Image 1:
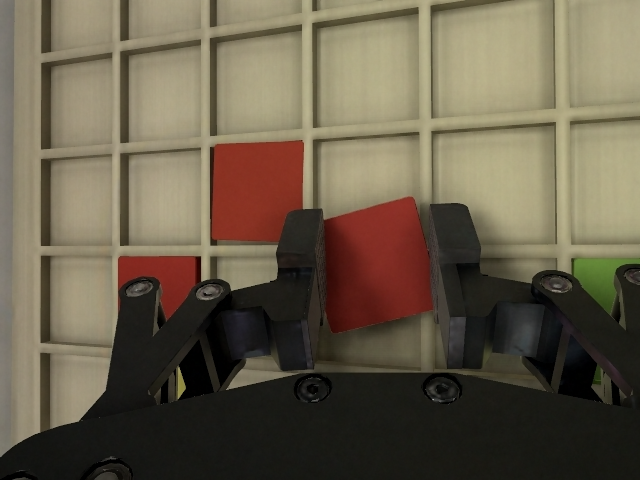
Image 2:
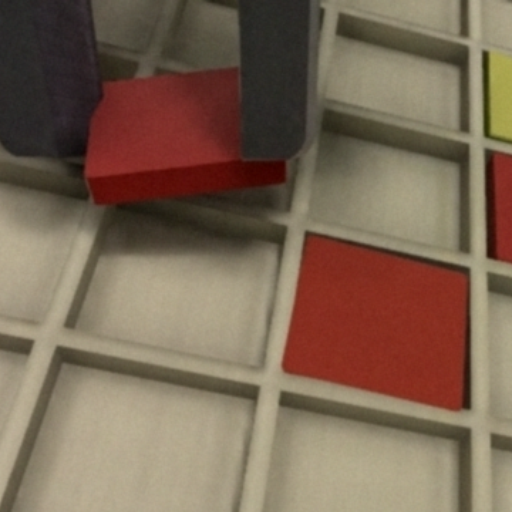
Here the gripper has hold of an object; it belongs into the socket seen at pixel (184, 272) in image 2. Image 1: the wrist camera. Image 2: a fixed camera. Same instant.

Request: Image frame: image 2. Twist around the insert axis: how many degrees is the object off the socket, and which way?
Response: 14°, counterclockwise

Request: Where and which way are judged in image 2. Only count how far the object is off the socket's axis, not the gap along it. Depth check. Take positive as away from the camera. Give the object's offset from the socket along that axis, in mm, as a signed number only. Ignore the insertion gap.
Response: +17.9

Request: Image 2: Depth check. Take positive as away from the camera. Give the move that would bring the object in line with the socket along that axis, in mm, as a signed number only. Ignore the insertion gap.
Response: -17.9

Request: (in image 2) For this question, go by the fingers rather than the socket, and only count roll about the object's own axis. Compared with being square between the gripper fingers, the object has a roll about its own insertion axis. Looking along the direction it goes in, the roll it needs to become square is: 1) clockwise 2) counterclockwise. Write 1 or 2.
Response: 1

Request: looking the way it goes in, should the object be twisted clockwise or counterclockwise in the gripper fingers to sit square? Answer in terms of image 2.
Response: clockwise

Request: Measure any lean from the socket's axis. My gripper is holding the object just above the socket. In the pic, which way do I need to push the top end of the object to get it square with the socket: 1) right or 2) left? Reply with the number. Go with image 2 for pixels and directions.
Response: 1

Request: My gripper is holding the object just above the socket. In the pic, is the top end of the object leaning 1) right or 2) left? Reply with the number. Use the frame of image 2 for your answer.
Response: 2

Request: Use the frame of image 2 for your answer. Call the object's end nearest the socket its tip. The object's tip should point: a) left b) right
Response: a

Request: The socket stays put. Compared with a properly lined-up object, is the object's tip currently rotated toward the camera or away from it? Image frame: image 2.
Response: The tip is rotated 10° toward the camera.

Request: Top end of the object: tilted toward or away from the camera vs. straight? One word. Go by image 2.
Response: away

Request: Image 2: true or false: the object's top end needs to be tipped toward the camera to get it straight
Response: true
